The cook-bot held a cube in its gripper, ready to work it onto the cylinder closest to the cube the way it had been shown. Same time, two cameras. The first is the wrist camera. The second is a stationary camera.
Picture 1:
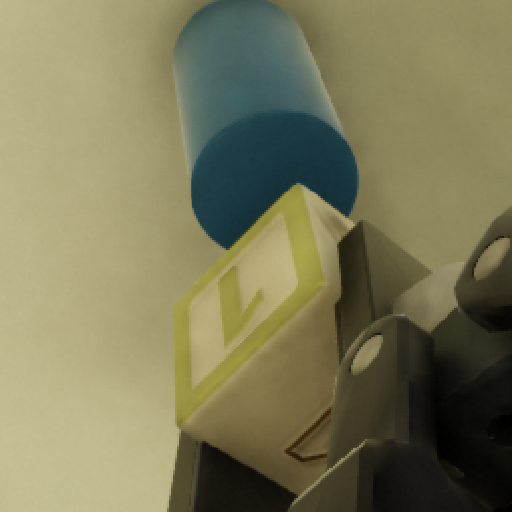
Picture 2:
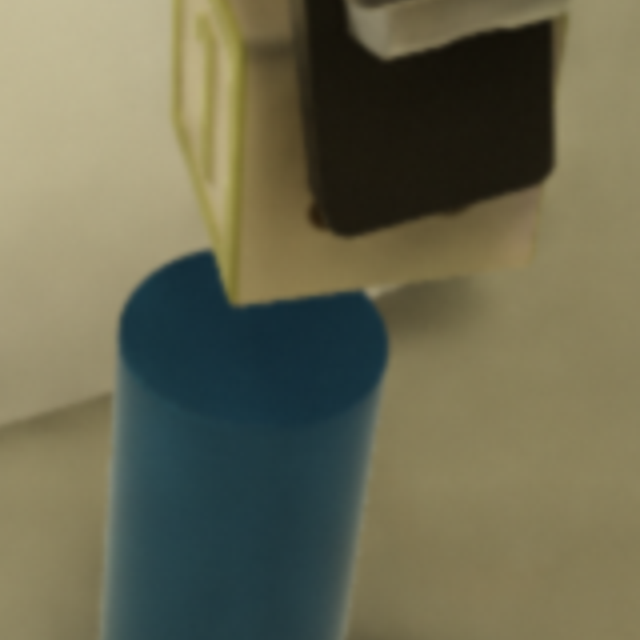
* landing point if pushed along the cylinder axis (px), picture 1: (285, 228)
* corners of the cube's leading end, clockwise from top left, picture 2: (162, 120), (446, 88), (540, 269), (230, 311)
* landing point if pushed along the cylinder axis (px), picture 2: (325, 353)
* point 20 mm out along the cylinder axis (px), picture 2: (269, 184)
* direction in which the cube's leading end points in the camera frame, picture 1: [-0.07, -0.41, 0.91]
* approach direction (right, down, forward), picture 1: [-0.09, -0.42, 0.90]
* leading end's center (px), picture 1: (305, 296)
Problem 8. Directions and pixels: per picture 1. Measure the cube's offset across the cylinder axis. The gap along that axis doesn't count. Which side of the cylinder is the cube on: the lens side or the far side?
the far side
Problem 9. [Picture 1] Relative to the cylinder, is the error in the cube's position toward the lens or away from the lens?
Away from the lens
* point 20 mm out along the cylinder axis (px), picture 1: (292, 248)
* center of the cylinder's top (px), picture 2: (254, 331)
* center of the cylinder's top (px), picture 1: (275, 188)
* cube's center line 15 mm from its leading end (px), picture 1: (318, 352)
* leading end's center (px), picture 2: (345, 192)
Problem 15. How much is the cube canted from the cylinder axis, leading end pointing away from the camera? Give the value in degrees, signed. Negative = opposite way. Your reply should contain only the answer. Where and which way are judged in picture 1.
+1
